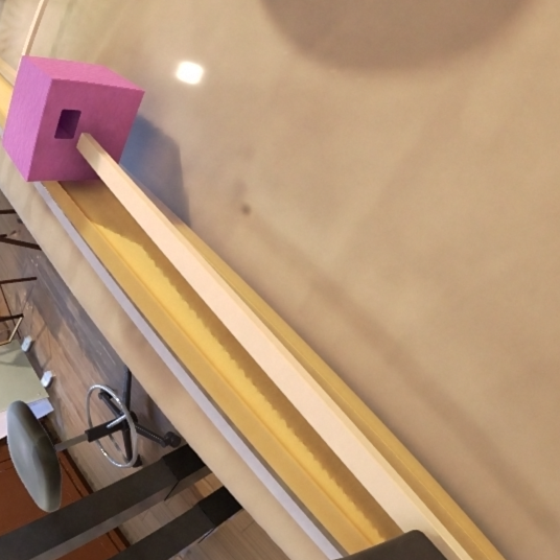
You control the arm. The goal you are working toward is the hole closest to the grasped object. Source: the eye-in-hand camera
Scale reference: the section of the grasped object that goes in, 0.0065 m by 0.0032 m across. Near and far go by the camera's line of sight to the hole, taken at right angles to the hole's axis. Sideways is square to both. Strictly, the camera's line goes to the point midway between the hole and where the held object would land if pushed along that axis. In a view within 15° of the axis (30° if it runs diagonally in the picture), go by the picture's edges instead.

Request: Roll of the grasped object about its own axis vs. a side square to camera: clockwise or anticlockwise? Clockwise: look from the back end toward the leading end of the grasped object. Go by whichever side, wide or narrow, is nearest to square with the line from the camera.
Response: Anticlockwise
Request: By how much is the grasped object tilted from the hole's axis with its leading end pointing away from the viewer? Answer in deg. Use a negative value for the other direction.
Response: 3
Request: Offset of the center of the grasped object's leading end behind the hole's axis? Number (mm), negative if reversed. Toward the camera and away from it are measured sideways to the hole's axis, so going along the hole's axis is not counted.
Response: 8.2
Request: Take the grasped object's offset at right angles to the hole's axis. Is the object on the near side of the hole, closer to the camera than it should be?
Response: No
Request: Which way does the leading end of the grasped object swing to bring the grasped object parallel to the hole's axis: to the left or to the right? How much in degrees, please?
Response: 1° left
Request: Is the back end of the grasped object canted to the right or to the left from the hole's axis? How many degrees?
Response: 1° left
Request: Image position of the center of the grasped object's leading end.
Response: (82, 140)
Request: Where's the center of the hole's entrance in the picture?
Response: (67, 124)
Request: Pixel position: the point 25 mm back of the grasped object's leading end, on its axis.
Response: (113, 171)
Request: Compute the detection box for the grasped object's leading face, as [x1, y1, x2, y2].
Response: [76, 132, 89, 148]
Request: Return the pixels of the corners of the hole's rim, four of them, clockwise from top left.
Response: (61, 108), (81, 110), (73, 139), (53, 138)
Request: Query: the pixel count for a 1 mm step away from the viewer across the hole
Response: 2.4
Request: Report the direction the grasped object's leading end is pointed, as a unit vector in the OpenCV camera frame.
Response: [-0.60, -0.70, 0.39]
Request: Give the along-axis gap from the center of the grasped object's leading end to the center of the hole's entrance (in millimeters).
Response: 1.9
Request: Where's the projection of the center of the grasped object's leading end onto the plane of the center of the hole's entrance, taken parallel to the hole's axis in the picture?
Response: (80, 138)
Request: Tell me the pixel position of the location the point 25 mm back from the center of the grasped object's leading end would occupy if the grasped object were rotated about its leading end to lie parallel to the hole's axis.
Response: (116, 173)
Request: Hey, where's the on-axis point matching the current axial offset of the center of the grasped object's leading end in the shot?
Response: (69, 126)
